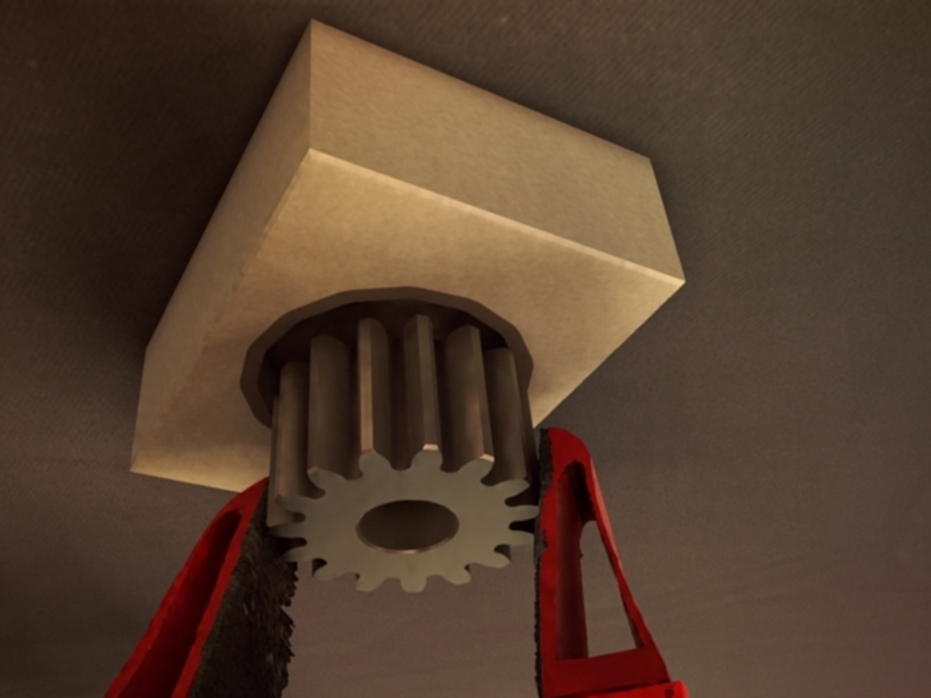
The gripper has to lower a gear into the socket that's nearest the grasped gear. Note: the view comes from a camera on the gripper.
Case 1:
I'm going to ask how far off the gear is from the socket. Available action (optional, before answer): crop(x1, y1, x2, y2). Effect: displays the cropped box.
crop(180, 140, 660, 620)
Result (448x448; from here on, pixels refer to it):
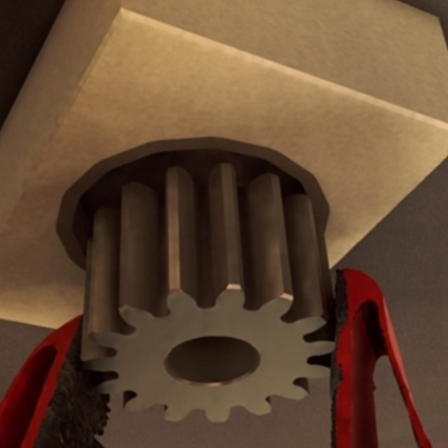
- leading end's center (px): [206, 241]
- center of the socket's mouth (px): [194, 227]
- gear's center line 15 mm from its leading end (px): [209, 309]
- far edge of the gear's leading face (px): [209, 307]
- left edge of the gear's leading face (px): [88, 247]
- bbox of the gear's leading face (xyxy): [88, 161, 323, 306]
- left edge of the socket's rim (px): [72, 233]
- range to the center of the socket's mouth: 17.5 cm
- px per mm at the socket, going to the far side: 3.2
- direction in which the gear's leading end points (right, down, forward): [-0.08, -0.75, 0.65]
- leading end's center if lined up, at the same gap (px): [195, 242]
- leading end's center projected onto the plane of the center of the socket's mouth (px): [205, 226]
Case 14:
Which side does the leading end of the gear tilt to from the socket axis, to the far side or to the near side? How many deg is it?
3° to the far side
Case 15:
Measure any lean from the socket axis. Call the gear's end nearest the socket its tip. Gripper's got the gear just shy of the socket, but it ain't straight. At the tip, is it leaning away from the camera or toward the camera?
Away
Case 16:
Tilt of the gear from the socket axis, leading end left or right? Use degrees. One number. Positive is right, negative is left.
0
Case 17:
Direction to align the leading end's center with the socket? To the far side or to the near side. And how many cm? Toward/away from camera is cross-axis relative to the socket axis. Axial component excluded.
0.01 cm to the far side
